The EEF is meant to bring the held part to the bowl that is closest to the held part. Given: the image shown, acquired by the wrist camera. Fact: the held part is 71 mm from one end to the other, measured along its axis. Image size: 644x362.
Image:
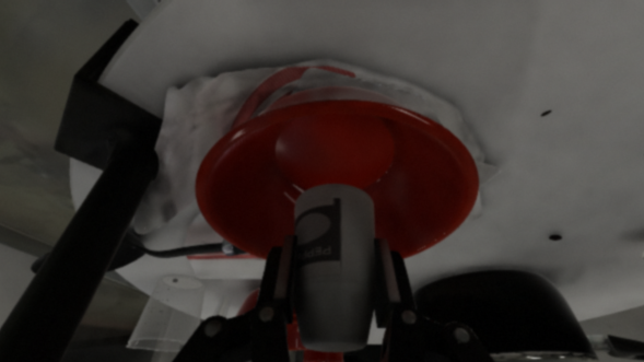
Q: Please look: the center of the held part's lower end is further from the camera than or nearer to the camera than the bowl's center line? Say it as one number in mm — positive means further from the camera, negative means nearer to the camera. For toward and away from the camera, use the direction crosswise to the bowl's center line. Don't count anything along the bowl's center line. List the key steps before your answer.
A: Leading end at [334, 208], bowl at [336, 217]
Gap along the axis ≈ 3.9 mm
Pushed straight in, it lands at [334, 202]
Its miss has a component of 14.8 px nearer to the camera
Scale that way ≈ 0.96 px/mm
Offset = 14.8 / 0.96 = 15.4 mm
Final answer: -15.4
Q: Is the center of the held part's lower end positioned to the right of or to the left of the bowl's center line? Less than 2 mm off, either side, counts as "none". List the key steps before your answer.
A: Leading end at [334, 208], bowl at [336, 217]
Gap along the axis ≈ 3.9 mm
Pushed straight in, it lands at [334, 202]
Its miss has a component of 1.9 px to the left
Scale that way ≈ 1.68 px/mm
Offset = 1.9 / 1.68 = 1.1 mm
Final answer: none
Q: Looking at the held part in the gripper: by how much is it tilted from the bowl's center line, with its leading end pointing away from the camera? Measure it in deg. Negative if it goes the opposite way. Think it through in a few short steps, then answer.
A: If it were straight, the held part would be seen about 55° from end-on
It's seen about 55° from end-on
Its tail end leans 55 - 55 = 0°
Final answer: 0
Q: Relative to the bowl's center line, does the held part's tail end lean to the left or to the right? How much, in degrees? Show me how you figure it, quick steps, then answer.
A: Leading end at [334, 208]
50 mm back along its center line: [334, 297]
If it were straight, that would be at [335, 296]
The difference has a component of 1.7 px to the left
At about 2.17 px/mm, that's 1.7 / 2.17 = 0.8 mm
Its tail end leans asin(0.8 / 50) = 1° that way, so its leading end points to the right
Final answer: left, 1°
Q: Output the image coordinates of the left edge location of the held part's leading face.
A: [295, 208]
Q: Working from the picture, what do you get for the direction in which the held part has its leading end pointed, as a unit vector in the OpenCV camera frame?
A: [0.01, -0.80, 0.60]
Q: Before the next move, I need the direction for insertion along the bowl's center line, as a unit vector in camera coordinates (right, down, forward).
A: [-0.01, -0.79, 0.61]
